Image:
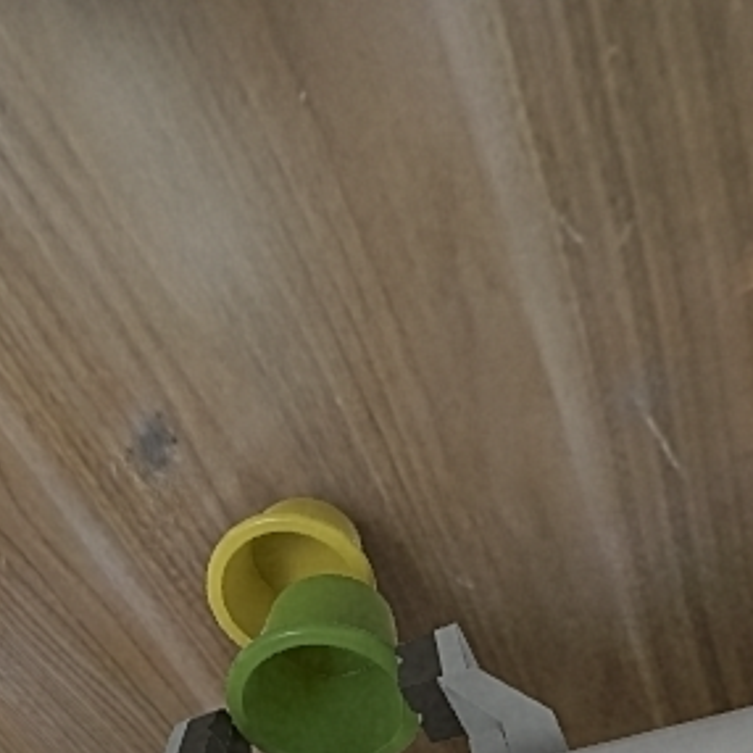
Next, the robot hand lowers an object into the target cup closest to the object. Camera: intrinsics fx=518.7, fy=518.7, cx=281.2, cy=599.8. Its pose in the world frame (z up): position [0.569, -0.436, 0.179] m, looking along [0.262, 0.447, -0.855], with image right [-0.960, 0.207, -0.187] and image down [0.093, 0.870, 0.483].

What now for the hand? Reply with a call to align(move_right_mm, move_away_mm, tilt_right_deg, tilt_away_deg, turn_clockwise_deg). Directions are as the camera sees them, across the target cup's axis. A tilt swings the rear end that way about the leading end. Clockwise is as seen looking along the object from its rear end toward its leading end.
align(-15.6, -4.1, -3, -3, 0)

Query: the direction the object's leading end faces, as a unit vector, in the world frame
[0.03, -0.06, -1.00]

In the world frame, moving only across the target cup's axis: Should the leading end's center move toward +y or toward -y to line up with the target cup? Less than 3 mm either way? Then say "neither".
-y

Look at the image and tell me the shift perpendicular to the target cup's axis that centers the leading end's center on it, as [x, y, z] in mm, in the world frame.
[12.6, -10.1, 0.0]

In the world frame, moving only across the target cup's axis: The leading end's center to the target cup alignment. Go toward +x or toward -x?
+x

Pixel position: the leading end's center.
[331, 627]

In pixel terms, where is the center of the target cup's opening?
[288, 597]

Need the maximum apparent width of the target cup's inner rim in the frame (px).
139 px

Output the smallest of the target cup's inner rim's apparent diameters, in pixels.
120 px

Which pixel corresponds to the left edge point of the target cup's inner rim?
[221, 578]

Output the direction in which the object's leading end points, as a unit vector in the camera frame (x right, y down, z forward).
[0.14, -0.54, 0.83]

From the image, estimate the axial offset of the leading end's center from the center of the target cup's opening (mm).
4.1 mm

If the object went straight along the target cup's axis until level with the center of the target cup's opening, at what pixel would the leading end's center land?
[332, 620]

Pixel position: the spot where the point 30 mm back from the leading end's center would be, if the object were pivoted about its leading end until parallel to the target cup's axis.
[319, 687]
